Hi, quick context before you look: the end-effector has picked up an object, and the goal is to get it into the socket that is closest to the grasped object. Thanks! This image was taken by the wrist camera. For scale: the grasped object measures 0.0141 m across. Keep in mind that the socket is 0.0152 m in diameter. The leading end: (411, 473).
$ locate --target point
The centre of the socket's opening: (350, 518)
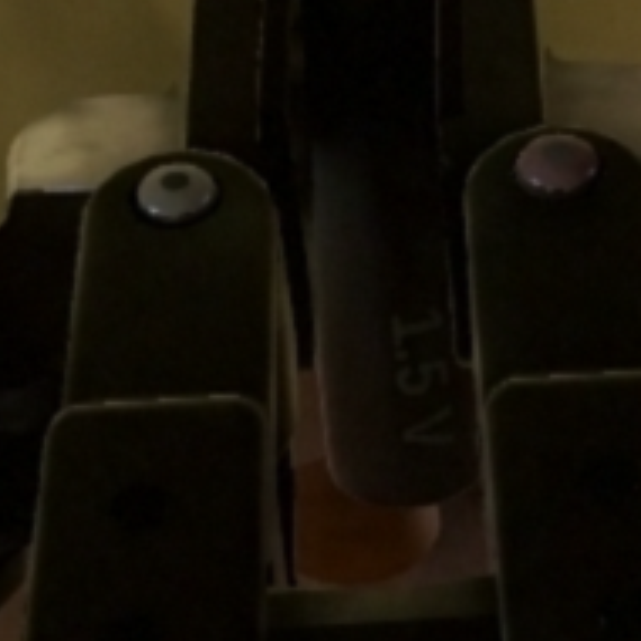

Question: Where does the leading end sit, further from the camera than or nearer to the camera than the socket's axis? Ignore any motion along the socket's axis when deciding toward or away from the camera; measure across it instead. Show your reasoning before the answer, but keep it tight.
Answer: Leading end at (411, 473), socket at (350, 518)
Gap along the axis ≈ 0.8 mm
Pushed straight in, it lands at (410, 480)
Its miss has a component of 39.0 px further from the camera
Scale that way ≈ 8.44 px/mm
Offset = 39.0 / 8.44 = 4.6 mm
Answer: further
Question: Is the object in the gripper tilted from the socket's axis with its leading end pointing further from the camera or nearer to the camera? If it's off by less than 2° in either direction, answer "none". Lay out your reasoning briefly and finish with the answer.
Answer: If it were straight, the object would be seen about 44° from end-on
It's seen about 53° from end-on
Its tail end leans 53 - 44 = 9° further from the camera, so its leading end points nearer to the camera
Answer: nearer
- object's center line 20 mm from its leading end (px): (393, 281)
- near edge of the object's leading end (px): (409, 523)
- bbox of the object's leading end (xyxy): [333, 427, 488, 522]
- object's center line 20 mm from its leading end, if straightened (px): (418, 303)
